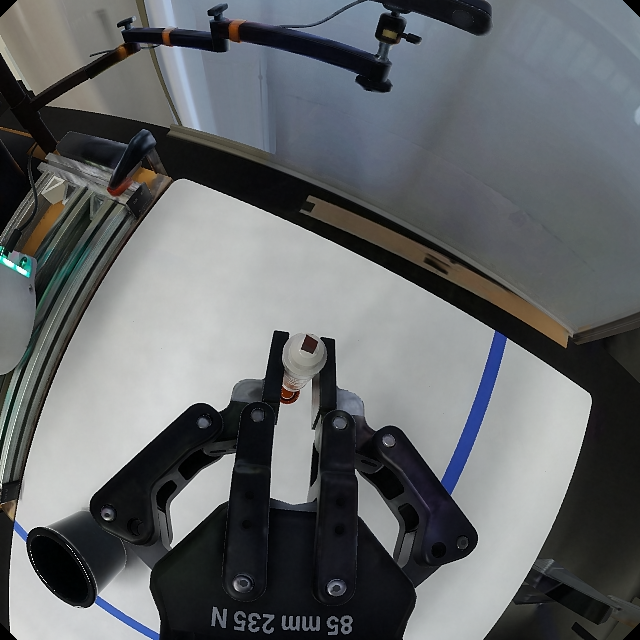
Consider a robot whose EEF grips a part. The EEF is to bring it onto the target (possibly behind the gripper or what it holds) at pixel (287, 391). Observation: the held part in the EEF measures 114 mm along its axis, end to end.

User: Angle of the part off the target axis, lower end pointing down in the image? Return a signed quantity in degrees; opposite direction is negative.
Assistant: +3
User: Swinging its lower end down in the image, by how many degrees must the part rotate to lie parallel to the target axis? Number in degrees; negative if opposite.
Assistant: -3
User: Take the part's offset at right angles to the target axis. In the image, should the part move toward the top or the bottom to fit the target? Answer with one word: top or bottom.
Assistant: bottom
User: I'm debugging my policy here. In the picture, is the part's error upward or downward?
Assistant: Upward
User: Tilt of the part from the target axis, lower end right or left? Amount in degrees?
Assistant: Left, 2°
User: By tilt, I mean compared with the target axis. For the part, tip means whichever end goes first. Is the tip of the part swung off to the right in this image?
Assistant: No.
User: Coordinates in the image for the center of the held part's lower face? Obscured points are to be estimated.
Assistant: (293, 378)
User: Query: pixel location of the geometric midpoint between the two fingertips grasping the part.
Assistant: (301, 348)
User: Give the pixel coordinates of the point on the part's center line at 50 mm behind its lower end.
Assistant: (298, 368)
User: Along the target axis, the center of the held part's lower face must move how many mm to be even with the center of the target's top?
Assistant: Hard to tell when looking along the axis: about 0 to 14 mm. A look from the side would settle it.
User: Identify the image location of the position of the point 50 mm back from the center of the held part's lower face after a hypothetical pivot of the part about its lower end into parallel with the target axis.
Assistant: (294, 373)
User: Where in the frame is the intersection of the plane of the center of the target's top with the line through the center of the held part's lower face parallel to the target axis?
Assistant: (293, 378)
